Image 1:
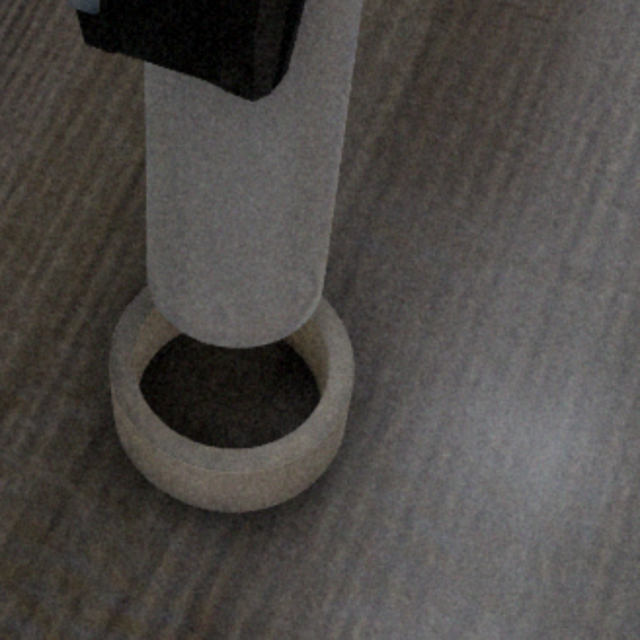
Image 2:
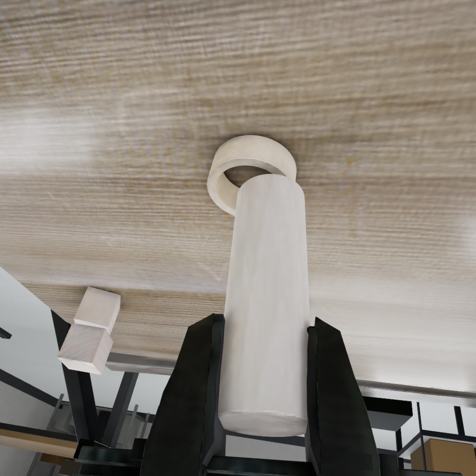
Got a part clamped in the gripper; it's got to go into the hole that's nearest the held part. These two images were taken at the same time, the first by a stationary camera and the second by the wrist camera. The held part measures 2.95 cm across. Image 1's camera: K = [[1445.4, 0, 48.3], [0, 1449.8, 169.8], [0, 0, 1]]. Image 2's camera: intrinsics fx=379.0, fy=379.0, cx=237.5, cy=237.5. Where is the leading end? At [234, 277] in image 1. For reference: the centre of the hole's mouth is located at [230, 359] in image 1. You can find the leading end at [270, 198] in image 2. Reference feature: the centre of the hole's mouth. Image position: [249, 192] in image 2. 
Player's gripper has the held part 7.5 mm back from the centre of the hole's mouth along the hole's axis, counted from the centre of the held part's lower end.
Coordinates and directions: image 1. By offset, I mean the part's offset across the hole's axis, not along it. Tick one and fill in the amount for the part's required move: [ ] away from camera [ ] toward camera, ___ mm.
Toward camera, 11.6 mm
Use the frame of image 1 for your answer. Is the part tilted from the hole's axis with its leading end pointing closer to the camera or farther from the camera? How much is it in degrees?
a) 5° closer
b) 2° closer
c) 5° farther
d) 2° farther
a
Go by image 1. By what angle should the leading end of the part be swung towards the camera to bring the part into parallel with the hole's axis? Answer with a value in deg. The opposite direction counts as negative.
-5
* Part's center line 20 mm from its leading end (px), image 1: [239, 199]
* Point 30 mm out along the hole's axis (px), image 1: [235, 262]
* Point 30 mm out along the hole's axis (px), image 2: [239, 243]
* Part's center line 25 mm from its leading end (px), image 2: [269, 243]
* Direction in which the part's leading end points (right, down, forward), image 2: [0.08, -0.78, 0.62]
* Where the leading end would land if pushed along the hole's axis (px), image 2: [272, 186]
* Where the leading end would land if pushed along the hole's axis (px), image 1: [233, 300]
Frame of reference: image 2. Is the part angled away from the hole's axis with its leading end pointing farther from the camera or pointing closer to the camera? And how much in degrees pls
2° farther
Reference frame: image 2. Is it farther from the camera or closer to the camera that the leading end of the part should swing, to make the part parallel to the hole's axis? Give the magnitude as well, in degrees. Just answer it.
2° closer
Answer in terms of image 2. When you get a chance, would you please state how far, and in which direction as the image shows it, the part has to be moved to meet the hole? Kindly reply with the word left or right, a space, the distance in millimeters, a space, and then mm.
left 9.8 mm
